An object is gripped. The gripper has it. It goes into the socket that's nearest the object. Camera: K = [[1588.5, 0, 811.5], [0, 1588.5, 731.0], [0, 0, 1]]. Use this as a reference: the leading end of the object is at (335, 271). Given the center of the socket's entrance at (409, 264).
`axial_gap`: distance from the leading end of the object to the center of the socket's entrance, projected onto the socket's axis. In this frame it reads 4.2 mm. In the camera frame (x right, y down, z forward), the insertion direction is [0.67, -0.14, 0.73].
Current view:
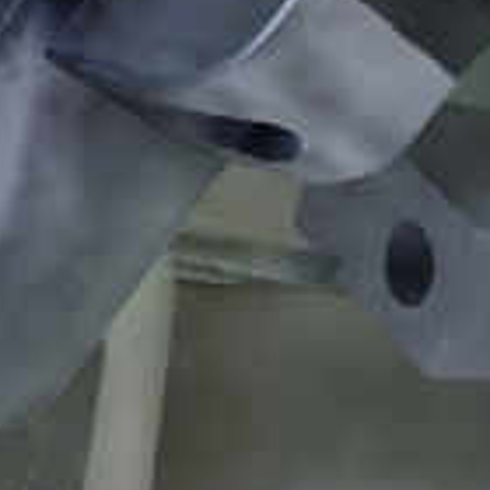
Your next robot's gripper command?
Tilt the object's tail end 3 degrees down in the image and 20 degrees away from the camera, pivoting on its leading end. Shift the object 1.1 mm up in the image and 4.7 mm towards the camera. Then slide it straight in.

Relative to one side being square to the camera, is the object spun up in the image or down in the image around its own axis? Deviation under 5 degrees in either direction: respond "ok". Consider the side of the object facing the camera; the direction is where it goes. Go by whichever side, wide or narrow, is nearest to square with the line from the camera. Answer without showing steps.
down

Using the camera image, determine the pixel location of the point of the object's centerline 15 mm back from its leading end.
(212, 250)

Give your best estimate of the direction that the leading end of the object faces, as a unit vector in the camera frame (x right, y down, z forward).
[0.36, -0.16, 0.92]

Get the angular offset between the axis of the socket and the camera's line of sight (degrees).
56 degrees

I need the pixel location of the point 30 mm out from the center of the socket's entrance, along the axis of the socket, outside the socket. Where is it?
(54, 232)

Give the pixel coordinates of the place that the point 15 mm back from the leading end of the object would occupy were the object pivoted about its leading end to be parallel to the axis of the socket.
(167, 257)

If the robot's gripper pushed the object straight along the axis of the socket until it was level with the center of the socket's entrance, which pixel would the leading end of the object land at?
(377, 274)
